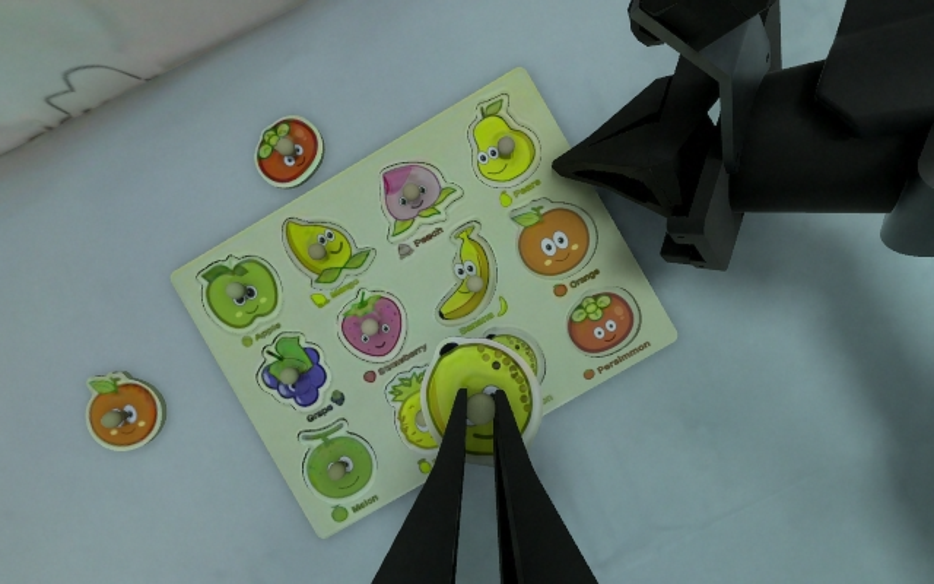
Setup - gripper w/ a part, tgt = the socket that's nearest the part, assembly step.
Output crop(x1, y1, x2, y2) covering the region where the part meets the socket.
crop(330, 250, 570, 490)
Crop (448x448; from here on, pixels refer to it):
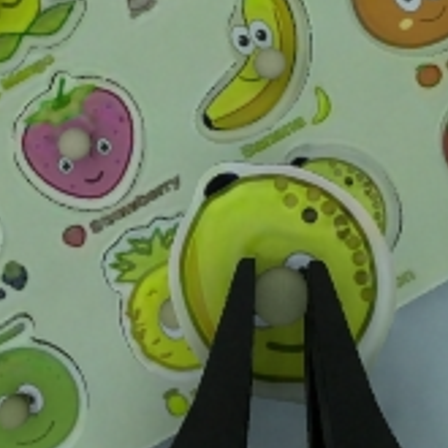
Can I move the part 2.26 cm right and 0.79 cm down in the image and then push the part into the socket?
Not yet. Tilt the part's back end 4° down in the image, pivoting on its leading end. Then make that move, and slide it straight in.
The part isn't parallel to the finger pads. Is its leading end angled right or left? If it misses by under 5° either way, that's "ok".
ok
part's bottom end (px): (280, 278)
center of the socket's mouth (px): (334, 215)
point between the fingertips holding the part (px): (281, 272)
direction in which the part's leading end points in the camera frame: [0.02, 0.07, 1.00]
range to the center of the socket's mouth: 23.2 cm
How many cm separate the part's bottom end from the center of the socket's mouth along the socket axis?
Hard to tell when looking along the axis: about 7.40 to 9.80 cm. A look from the side would settle it.
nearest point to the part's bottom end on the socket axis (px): (380, 313)
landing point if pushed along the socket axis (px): (275, 194)
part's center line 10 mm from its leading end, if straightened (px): (281, 294)
